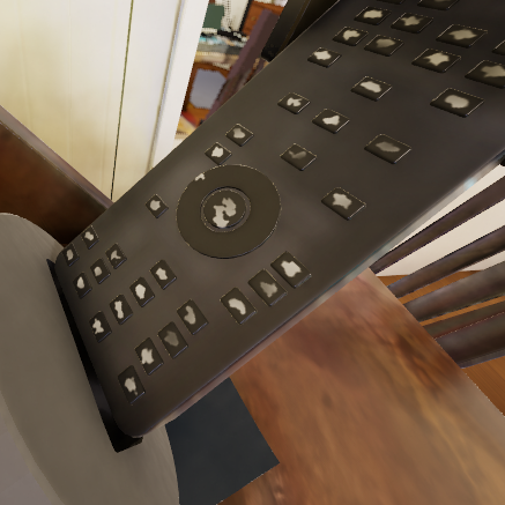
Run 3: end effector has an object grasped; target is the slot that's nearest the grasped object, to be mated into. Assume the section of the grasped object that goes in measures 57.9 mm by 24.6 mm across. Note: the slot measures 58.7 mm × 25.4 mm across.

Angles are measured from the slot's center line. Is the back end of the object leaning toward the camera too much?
Yes
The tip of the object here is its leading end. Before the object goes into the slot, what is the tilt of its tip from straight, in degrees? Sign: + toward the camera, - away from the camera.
-11°
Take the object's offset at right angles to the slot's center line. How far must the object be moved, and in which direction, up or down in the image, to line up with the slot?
0.6 mm up
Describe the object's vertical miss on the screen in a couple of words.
Too far down
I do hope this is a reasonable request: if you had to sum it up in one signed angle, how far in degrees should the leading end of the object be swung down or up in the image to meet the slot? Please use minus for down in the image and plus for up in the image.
+5°
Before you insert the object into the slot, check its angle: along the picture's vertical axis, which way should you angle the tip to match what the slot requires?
Up
